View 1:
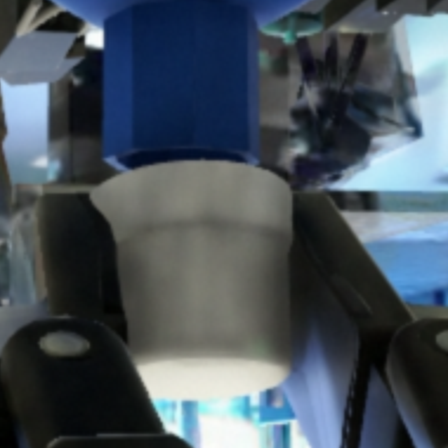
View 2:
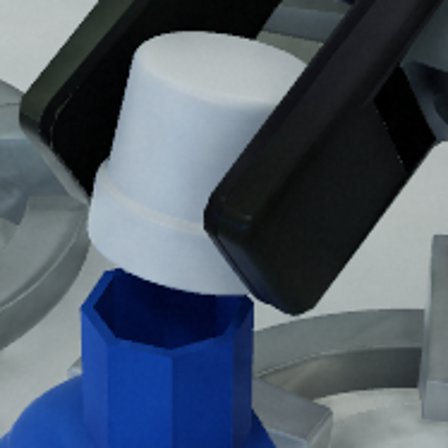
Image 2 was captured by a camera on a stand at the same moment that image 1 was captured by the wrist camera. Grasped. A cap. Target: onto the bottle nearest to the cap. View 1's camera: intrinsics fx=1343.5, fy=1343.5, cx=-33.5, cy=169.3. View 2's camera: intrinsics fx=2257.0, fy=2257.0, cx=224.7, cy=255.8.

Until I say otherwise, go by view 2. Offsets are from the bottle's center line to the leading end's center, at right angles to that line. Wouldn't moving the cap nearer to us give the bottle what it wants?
Yes
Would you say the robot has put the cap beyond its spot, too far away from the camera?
Yes
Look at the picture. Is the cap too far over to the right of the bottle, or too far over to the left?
right
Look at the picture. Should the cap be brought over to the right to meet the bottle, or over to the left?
left
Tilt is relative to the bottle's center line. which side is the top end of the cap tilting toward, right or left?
right
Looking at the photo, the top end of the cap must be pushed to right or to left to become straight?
left
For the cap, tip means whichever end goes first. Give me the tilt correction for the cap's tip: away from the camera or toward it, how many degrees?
Away from the camera, 9°
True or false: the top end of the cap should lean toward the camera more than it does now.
True
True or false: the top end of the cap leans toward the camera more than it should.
False
